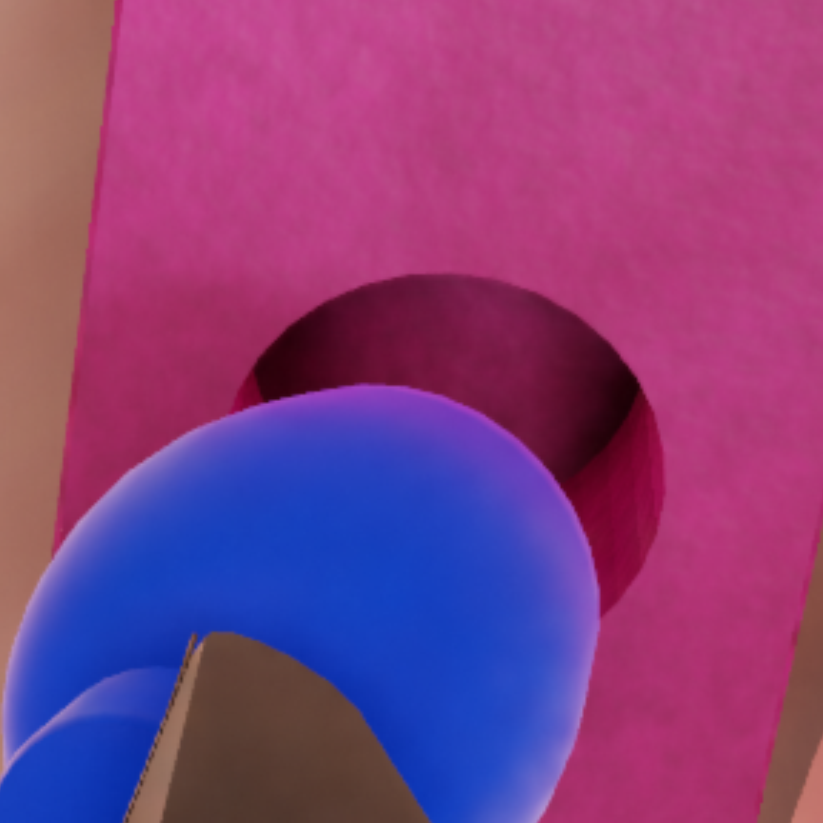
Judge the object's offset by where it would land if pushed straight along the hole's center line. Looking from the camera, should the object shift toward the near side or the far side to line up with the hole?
Far side
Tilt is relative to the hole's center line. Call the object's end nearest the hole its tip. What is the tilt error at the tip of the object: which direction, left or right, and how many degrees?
Right, 15°
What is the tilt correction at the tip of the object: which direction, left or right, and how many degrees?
Left, 15°
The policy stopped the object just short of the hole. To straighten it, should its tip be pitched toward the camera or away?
Its tip should be pitched toward the camera.
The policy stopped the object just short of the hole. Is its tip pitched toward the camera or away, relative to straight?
Its tip is pitched away from the camera.
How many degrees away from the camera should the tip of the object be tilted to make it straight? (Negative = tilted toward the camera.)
-8°
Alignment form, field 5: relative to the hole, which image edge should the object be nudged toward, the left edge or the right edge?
Right edge
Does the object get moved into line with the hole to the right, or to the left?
right
